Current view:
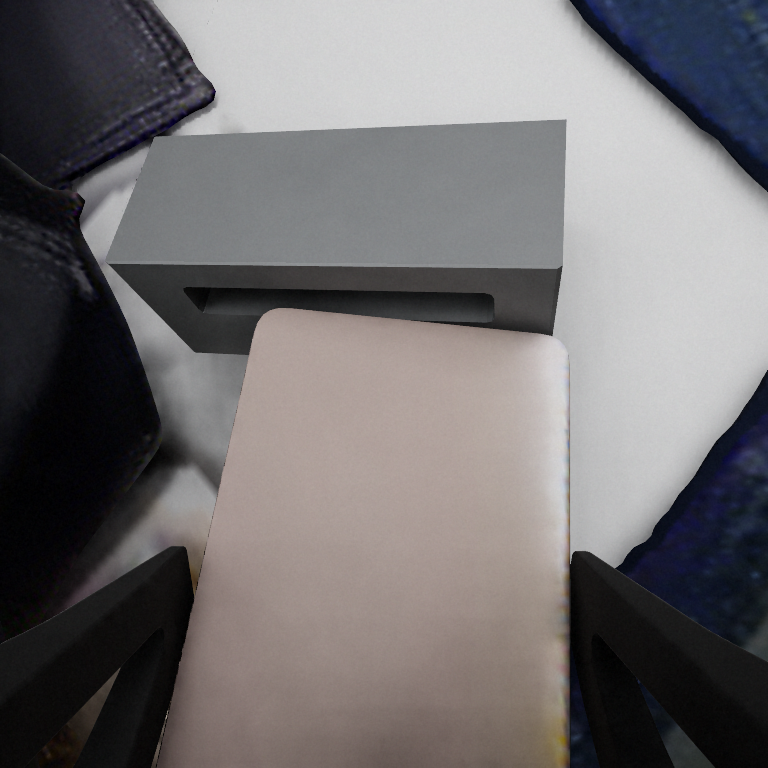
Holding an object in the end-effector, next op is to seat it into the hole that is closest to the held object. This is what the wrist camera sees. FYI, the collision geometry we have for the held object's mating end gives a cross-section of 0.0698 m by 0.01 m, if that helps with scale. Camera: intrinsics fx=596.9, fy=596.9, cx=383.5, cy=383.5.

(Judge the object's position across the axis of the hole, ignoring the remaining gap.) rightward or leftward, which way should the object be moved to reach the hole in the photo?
leftward
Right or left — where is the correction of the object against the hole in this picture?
Left
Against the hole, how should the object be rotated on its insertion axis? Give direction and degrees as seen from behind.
Anticlockwise 10°
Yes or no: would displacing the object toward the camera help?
Yes
